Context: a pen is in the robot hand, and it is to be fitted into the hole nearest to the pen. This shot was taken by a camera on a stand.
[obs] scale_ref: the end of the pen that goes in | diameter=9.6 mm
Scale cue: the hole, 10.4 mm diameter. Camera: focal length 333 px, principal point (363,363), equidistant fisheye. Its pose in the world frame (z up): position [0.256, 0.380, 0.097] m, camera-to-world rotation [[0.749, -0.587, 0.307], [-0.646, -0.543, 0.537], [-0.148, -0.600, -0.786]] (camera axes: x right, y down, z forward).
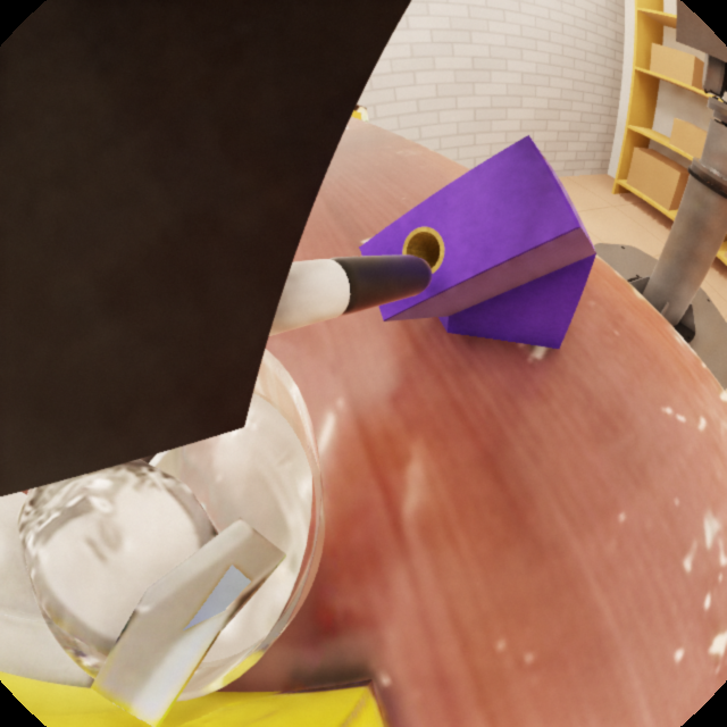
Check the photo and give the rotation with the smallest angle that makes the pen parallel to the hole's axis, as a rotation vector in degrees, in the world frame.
[-4, 5, -6]
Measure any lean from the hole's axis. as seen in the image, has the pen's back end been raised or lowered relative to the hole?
it's been lowered.
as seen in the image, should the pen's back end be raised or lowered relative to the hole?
it should be raised.
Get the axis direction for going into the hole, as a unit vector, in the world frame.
[0.83, 0.00, -0.56]
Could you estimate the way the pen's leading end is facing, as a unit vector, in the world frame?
[0.86, 0.13, -0.49]
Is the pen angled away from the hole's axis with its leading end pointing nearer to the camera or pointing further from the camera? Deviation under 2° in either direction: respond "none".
Further
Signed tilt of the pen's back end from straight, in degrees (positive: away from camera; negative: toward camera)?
-6°
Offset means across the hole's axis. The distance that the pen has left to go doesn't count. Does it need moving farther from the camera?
Yes.
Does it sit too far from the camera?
No.
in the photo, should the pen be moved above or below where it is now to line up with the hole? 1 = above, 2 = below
1
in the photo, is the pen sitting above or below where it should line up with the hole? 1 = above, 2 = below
2
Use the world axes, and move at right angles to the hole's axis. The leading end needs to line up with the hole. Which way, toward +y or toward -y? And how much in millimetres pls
6.4 mm +y
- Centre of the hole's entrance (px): (422,251)
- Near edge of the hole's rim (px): (439,253)
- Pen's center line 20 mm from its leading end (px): (363,282)
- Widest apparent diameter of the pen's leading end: 35 px
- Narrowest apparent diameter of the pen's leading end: 30 px
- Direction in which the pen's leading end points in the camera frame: [0.64, -0.29, 0.72]
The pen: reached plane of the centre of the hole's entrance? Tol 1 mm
No
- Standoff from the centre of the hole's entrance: 7.2 mm
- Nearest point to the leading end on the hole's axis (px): (405,248)
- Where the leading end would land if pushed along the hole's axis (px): (436,276)
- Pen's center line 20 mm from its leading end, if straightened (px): (356,269)
